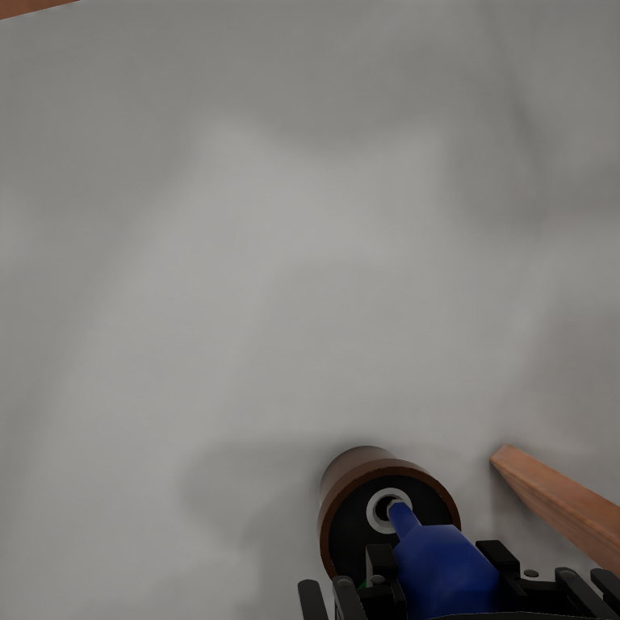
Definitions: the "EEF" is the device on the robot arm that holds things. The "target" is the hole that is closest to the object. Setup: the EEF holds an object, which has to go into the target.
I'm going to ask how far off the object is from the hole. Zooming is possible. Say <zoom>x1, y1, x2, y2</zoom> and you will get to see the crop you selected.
<zoom>340, 460, 440, 560</zoom>
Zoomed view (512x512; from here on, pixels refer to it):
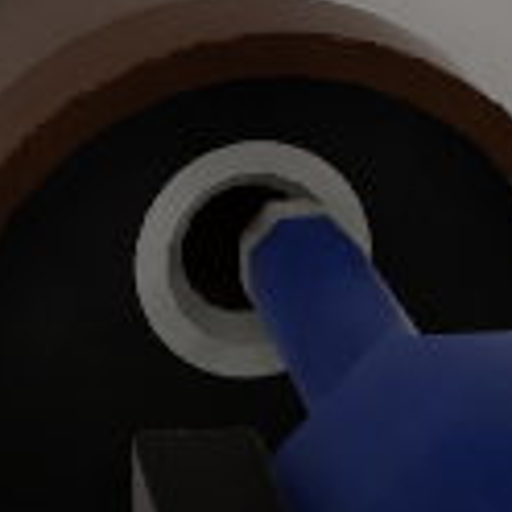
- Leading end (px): (289, 247)
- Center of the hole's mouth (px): (253, 259)
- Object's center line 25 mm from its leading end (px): (351, 349)
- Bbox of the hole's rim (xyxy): [173, 178, 333, 340]
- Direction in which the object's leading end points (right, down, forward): [-0.04, 0.04, 1.00]
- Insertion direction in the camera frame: [-0.13, -0.06, 0.99]
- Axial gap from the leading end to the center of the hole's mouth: 2 mm
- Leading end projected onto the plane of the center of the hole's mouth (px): (284, 240)
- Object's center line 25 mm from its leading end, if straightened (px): (378, 380)
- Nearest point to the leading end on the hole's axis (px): (258, 267)
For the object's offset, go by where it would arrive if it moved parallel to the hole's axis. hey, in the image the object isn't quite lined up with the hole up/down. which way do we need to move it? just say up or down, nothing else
down
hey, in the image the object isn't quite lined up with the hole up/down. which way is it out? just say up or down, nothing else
up
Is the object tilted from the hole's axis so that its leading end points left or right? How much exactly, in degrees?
5° right
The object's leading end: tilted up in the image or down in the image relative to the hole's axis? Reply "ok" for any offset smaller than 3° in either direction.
Down
